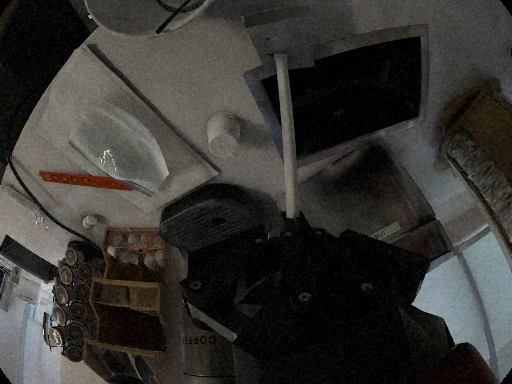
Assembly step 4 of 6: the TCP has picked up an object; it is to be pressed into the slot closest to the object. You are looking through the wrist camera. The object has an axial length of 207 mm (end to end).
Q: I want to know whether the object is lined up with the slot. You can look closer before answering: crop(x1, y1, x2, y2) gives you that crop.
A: crop(230, 30, 330, 130)
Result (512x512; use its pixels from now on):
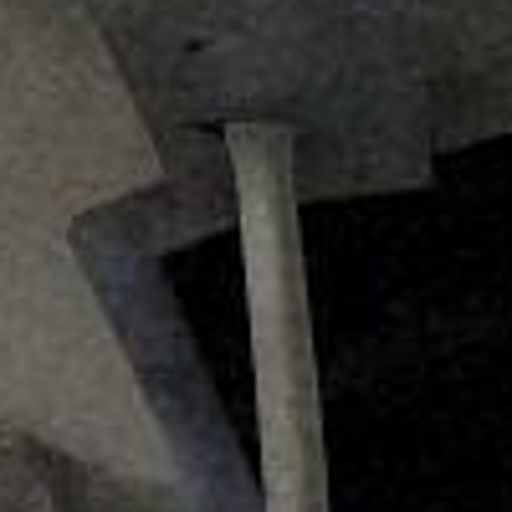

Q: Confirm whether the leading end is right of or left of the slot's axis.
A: right

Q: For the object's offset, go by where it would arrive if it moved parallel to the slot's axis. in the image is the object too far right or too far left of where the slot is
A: too far right

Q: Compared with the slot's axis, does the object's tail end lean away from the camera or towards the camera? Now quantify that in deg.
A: towards, 4°

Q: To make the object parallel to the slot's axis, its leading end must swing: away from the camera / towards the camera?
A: towards

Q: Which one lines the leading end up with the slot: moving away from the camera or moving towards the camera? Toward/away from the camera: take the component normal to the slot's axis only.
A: away

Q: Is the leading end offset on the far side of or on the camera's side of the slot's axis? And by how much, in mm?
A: camera's side, 3.4 mm

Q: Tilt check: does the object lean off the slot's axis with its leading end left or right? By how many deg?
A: right, 1°
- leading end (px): (258, 123)
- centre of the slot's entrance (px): (222, 128)
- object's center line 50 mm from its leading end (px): (284, 351)
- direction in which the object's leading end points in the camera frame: [-0.04, -1.00, 0.08]
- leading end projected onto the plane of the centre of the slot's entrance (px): (256, 113)
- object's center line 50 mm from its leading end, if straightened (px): (291, 360)
